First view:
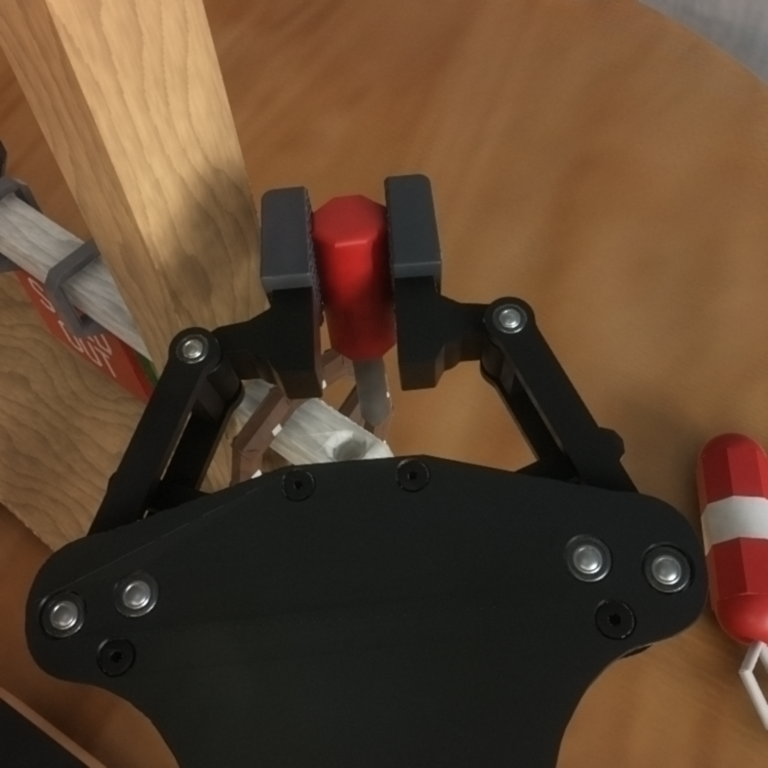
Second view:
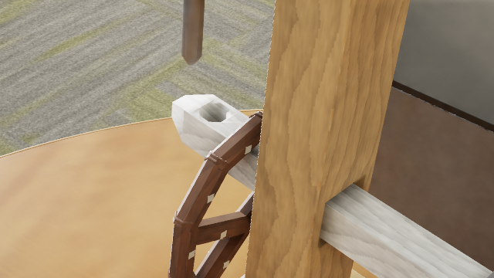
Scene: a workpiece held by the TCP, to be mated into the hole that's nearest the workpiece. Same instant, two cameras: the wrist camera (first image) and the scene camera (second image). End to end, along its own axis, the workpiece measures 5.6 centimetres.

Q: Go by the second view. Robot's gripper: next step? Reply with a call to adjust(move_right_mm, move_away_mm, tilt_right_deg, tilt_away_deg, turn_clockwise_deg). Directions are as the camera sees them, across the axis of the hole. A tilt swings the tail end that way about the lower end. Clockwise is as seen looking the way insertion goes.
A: adjust(8.0, -3.7, 0, 4, 0)

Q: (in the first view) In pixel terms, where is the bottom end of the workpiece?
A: (376, 422)

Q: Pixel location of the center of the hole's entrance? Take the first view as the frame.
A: (346, 447)

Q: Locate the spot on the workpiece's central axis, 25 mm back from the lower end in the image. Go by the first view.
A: (365, 343)

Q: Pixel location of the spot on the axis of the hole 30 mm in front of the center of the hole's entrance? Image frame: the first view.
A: (330, 370)

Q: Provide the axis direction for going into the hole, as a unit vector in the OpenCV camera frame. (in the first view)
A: [0.07, 0.58, 0.81]

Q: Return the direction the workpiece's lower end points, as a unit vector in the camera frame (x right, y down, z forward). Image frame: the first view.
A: [0.08, 0.64, 0.76]

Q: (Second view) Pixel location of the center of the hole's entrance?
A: (214, 112)

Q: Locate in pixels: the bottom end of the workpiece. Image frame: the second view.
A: (191, 63)

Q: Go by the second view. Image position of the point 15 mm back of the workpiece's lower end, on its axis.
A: (193, 22)

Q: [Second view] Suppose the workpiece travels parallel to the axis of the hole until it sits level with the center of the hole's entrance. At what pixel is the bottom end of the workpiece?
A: (189, 103)

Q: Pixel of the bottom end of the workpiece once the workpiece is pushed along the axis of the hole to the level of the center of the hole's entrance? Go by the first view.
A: (381, 457)

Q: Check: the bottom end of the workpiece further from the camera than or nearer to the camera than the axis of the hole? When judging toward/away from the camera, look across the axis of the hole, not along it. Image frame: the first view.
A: Nearer

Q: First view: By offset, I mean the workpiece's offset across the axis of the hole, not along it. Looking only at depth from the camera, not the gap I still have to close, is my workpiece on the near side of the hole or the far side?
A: It's on the near side.
